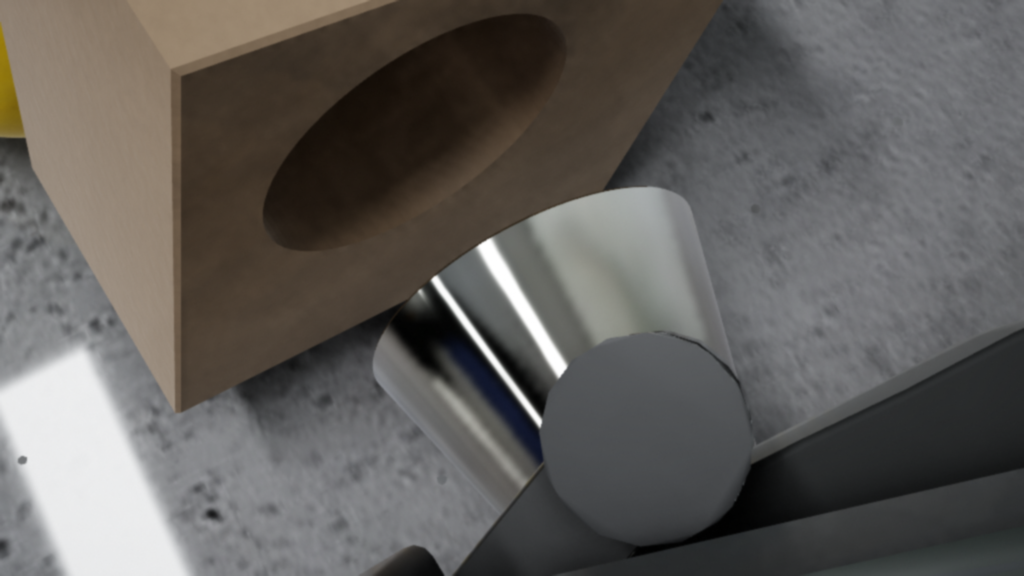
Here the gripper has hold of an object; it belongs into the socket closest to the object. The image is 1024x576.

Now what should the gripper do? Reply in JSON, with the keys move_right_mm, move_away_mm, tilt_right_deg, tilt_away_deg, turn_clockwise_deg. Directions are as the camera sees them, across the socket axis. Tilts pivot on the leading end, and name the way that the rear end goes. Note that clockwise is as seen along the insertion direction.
{"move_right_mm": -0.4, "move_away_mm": -0.3, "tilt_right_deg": 6, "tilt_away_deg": 9, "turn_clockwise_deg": 0}
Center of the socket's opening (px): [420, 141]
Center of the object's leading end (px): [536, 299]
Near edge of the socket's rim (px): [372, 73]
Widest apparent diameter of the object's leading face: 358 px
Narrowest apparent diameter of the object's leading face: 137 px
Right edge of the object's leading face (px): [690, 210]
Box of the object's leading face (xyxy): [371, 185, 691, 396]
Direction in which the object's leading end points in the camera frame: [-0.44, -0.80, 0.40]
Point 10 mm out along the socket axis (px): [465, 205]
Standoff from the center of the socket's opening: 24.5 mm
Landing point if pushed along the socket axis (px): [424, 140]
